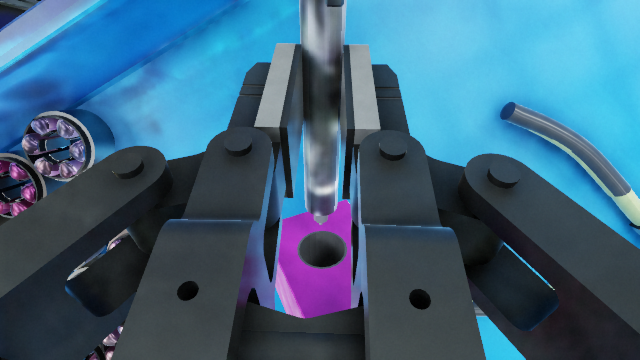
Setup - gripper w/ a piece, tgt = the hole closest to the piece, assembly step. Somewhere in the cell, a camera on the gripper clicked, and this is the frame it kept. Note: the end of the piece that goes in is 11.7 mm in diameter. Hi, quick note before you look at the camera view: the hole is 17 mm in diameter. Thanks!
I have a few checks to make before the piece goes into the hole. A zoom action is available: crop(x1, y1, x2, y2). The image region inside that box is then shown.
crop(220, 120, 410, 310)
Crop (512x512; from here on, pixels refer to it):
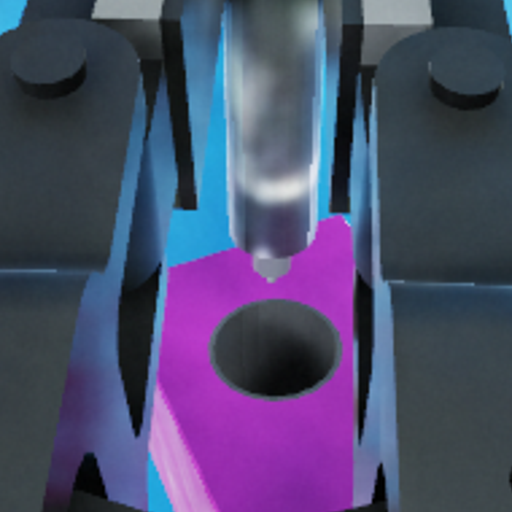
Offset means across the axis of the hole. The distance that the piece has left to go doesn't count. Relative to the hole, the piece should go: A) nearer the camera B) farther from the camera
A
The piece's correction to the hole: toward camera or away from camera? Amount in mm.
Toward camera, 8 mm.
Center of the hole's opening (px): [275, 347]
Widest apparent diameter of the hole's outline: 123 px
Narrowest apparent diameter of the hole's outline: 93 px
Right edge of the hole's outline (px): [337, 346]
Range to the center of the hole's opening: 13.8 cm
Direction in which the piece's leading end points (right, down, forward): [0.00, 0.78, 0.63]
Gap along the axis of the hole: 5 mm
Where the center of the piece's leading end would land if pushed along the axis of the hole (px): [272, 306]
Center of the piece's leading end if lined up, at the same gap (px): [275, 322]
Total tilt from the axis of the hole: 1°
